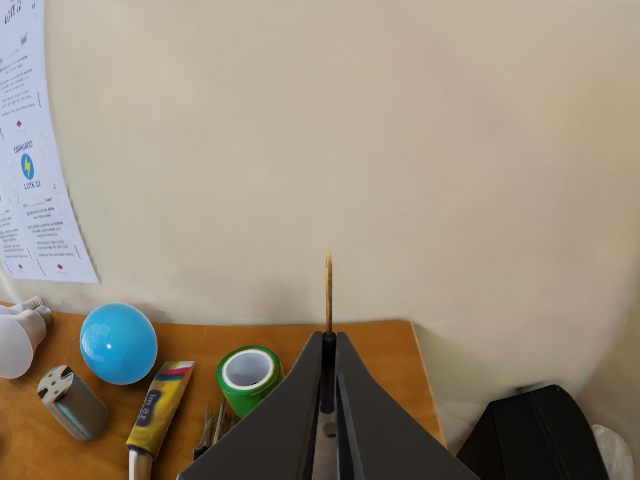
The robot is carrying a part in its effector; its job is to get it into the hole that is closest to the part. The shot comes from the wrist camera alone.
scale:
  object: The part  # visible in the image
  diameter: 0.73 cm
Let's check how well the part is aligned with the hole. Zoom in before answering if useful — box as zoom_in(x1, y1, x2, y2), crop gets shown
zoom_in(280, 350, 380, 450)
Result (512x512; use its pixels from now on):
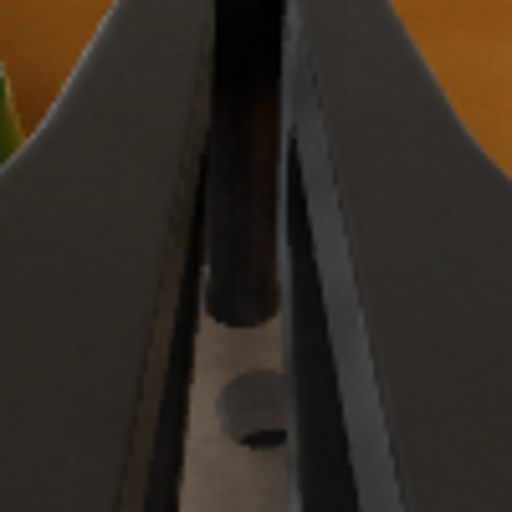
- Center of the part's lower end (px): (242, 301)
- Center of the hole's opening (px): (262, 408)
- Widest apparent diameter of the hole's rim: 96 px
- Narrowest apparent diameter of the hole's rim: 78 px
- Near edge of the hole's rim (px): (268, 448)
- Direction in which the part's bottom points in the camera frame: [0.00, 0.93, 0.37]
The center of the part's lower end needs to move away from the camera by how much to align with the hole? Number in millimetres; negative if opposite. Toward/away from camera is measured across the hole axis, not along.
-5.7
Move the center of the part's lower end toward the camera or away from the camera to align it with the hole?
Toward
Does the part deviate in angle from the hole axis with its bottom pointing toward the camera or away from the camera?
Toward
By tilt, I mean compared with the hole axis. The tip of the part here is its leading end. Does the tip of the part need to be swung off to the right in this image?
Yes.
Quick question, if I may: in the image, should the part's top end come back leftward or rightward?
It should come back 6° leftward.
